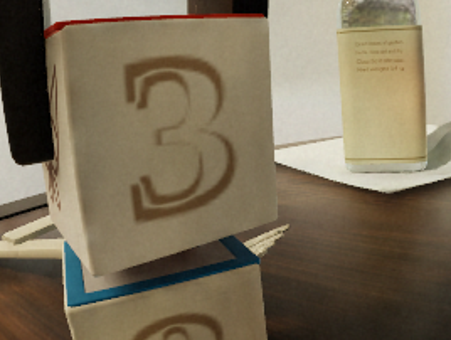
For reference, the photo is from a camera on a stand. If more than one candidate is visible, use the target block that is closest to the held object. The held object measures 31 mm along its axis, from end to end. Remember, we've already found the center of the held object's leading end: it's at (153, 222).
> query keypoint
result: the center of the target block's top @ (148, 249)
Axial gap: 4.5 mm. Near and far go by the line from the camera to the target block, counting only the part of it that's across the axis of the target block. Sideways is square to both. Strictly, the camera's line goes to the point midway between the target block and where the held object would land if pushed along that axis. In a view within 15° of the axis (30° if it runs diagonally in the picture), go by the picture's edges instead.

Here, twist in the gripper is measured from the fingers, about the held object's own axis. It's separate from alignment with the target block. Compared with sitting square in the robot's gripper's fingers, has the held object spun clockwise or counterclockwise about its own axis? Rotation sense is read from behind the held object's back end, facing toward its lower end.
Counterclockwise
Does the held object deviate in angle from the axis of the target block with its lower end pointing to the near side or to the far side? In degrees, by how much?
1° to the far side
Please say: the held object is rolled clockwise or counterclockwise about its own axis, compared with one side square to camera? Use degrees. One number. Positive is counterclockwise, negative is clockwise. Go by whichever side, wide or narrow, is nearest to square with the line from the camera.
19
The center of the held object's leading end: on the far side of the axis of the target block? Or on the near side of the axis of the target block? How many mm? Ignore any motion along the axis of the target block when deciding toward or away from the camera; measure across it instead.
0.8 mm to the near side
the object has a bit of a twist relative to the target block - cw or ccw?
ccw
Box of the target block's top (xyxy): [59, 210, 265, 305]
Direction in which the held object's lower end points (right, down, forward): [0.06, 0.97, 0.23]
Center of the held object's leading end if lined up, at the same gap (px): (143, 222)
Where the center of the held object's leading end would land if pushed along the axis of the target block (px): (158, 249)
